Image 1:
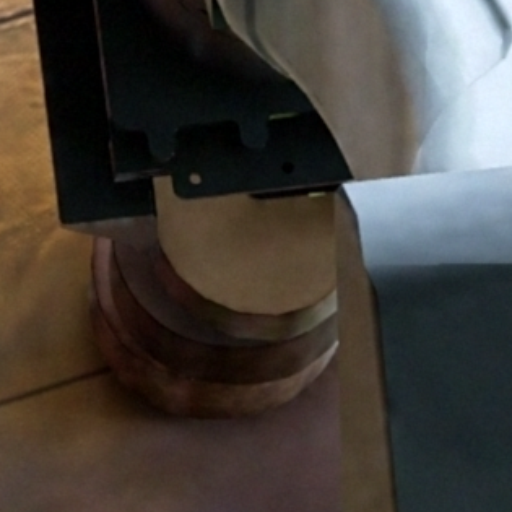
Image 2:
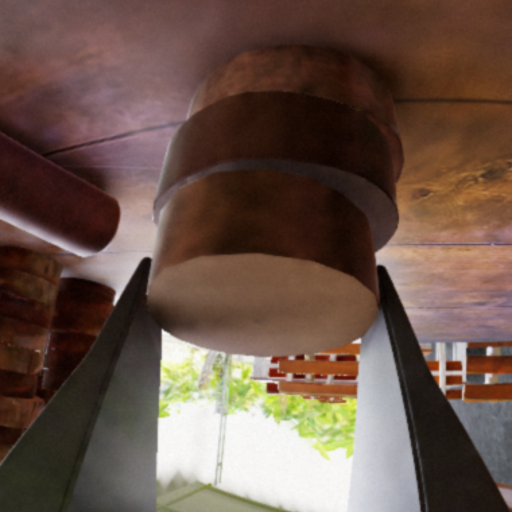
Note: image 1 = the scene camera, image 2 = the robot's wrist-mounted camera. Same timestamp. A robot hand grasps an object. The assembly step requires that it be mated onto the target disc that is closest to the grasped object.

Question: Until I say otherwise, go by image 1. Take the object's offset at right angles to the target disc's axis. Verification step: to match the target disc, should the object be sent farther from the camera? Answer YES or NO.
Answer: YES

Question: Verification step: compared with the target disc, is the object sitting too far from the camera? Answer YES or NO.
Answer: NO

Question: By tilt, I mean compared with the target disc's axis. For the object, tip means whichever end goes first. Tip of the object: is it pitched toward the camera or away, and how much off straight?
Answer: Away, 10°

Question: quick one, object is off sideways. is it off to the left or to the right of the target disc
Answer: to the right
